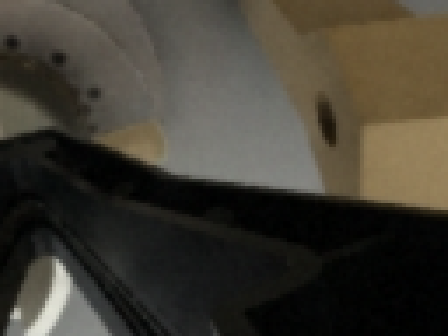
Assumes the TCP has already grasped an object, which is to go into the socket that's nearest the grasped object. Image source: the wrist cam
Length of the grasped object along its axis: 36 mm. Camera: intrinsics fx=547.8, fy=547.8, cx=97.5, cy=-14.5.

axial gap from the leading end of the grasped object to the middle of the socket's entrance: 28 mm
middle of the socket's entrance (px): (326, 118)
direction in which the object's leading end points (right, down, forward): [0.95, -0.24, 0.21]
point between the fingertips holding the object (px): (23, 182)
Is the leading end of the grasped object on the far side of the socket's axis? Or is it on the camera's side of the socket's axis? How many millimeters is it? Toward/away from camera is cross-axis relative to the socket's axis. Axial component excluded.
0 mm
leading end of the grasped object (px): (161, 139)
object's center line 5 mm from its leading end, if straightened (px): (131, 142)
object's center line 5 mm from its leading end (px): (133, 148)
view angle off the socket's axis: 74.2°
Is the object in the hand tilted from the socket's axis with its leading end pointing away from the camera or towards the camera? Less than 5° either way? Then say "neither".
away
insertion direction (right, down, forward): [0.99, -0.13, -0.08]
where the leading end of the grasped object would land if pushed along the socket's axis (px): (327, 122)
